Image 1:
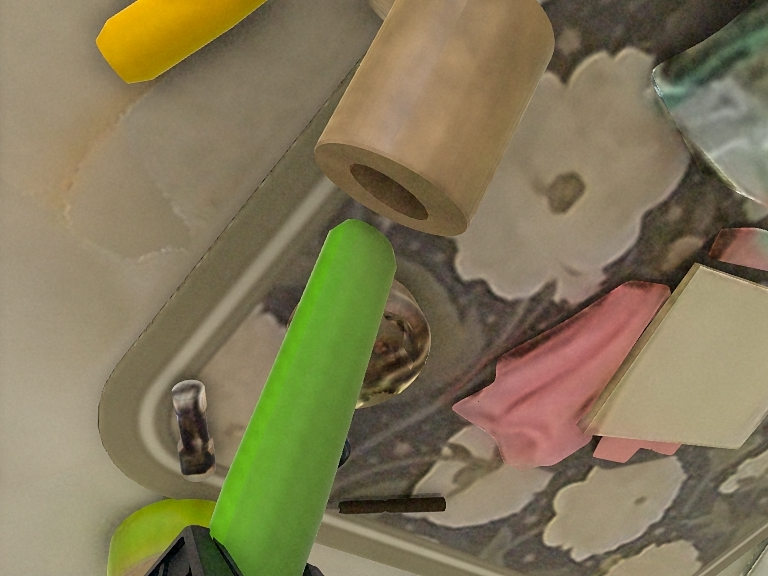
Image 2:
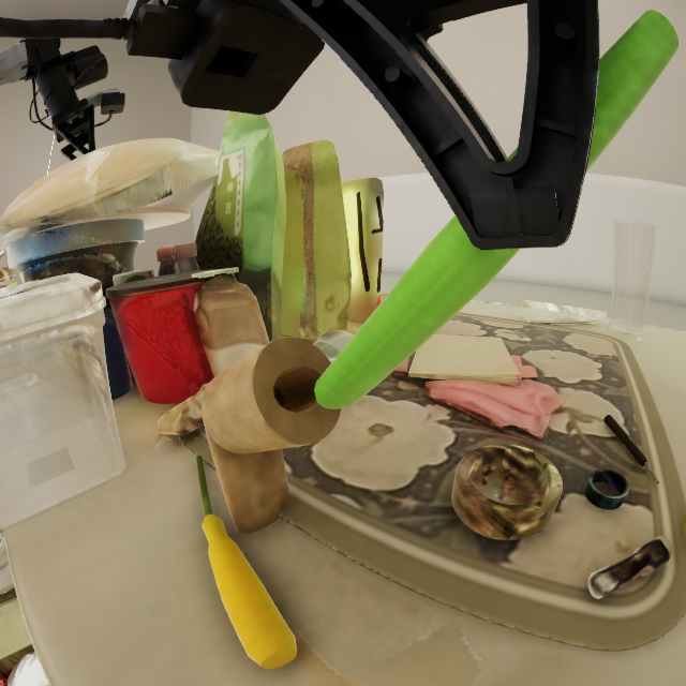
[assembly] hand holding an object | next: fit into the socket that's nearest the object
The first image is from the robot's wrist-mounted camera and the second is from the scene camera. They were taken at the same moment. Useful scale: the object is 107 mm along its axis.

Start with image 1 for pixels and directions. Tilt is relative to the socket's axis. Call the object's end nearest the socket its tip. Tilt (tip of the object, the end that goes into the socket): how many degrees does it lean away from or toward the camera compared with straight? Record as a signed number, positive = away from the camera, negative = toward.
17°

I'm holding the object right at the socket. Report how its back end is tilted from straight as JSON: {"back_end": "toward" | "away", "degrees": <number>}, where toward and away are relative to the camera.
{"back_end": "toward", "degrees": 17}

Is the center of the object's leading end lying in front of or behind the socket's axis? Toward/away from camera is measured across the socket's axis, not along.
Behind

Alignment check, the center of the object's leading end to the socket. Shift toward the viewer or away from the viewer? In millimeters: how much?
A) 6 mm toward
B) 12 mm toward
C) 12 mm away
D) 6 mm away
A

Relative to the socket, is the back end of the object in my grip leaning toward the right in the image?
Yes

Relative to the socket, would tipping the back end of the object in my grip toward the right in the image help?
No
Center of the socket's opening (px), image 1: (389, 193)
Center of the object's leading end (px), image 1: (368, 238)
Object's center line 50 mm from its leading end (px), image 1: (270, 515)
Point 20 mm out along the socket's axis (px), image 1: (338, 292)
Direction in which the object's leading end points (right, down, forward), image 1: [0.28, -0.85, 0.45]
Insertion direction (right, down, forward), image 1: [0.44, -0.88, 0.17]
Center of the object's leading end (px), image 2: (334, 394)
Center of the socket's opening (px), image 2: (301, 388)
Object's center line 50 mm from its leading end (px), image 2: (468, 254)
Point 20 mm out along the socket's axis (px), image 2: (352, 369)
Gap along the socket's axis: 8 mm
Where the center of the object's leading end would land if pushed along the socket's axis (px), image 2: (315, 400)
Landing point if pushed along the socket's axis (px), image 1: (386, 202)

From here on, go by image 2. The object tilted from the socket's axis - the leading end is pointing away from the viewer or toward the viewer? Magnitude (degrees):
Away, 5°

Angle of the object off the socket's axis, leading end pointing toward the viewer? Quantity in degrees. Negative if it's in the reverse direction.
-5

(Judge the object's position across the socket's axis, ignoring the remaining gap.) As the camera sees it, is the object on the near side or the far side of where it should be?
the far side

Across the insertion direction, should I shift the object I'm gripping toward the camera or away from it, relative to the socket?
I should shift it toward the camera.
